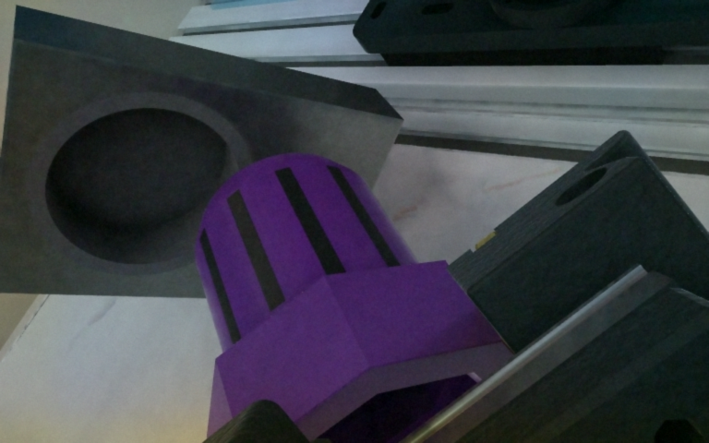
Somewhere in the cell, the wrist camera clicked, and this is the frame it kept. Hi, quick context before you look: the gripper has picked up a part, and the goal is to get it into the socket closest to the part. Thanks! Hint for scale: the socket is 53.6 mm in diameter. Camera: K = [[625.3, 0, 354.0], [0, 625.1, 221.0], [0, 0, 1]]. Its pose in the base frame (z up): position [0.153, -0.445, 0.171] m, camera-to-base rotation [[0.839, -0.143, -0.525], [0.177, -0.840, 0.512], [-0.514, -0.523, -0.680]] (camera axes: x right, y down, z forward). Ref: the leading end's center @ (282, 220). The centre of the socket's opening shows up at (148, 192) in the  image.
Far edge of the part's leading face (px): (296, 274)
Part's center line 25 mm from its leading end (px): (310, 281)
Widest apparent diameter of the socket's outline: 194 px
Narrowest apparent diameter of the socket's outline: 155 px
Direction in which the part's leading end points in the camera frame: [-0.37, -0.62, 0.69]
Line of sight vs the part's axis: 43.5°
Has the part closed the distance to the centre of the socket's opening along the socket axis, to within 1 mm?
No
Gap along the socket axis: 2.24 cm
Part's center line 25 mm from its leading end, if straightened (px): (310, 277)
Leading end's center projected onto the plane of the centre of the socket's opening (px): (261, 178)
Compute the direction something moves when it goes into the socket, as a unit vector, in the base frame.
[-0.61, 0.79, 0.00]
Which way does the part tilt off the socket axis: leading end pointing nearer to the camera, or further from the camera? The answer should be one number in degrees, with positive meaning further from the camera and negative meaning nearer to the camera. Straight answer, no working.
-3.4
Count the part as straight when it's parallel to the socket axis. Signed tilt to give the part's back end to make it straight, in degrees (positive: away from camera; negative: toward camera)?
-3.4°
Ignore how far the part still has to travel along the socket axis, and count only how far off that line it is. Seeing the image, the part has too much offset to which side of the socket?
The right
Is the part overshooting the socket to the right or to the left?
right
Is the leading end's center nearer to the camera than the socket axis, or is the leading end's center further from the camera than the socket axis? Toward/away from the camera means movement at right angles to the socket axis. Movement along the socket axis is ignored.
Further
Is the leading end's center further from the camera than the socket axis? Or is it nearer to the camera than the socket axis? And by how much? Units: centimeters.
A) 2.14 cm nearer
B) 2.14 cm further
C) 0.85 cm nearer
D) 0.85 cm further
D
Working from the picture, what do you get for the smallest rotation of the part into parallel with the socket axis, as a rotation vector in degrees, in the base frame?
[-2, -2, 2]
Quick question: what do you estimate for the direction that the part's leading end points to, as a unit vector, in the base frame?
[-0.58, 0.81, 0.05]
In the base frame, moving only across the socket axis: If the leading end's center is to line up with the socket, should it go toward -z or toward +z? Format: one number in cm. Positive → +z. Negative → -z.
2.17
